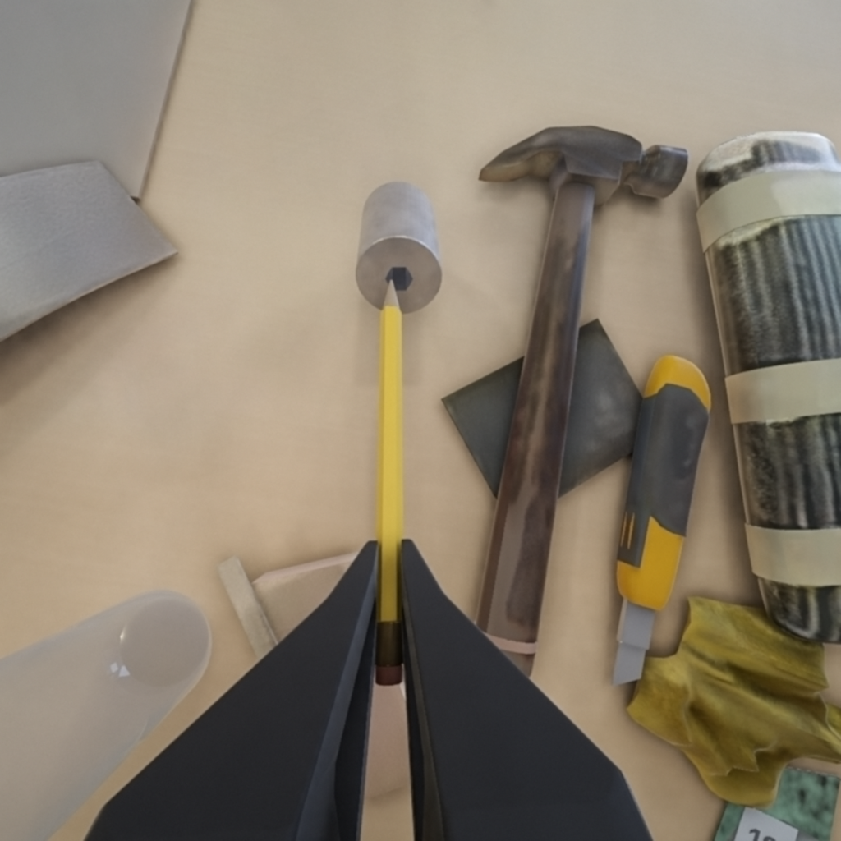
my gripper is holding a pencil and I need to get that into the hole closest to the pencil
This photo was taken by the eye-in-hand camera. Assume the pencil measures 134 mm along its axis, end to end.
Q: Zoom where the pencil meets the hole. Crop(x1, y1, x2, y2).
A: crop(310, 200, 480, 370)
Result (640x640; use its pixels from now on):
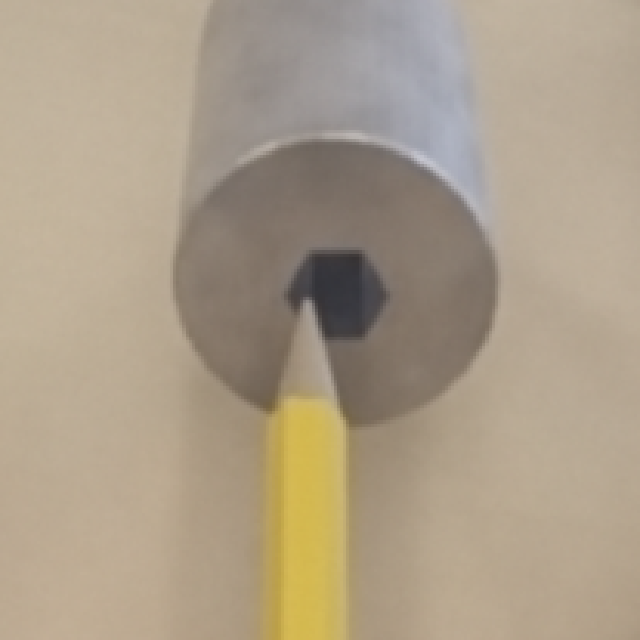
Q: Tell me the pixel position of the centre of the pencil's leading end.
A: (307, 301)
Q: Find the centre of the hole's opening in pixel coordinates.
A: (337, 296)
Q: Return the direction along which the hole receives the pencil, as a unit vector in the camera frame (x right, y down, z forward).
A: [-0.04, -0.80, 0.60]
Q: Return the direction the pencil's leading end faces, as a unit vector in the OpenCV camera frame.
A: [-0.03, -0.91, 0.41]
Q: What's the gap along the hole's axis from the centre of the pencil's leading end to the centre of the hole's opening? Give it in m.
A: 0.012 m
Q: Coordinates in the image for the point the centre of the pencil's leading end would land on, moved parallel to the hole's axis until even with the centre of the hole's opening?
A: (308, 238)
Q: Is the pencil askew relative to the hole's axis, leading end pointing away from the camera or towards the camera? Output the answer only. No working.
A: Towards
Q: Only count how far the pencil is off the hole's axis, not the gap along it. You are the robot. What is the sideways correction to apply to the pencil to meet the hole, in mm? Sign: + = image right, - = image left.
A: +3 mm
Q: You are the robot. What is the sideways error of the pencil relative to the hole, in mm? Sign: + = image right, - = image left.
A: -3 mm
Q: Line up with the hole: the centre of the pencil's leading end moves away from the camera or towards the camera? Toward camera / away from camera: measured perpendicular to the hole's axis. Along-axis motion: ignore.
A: Away
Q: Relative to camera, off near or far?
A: Near
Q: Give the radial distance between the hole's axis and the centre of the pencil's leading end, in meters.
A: 0.008 m
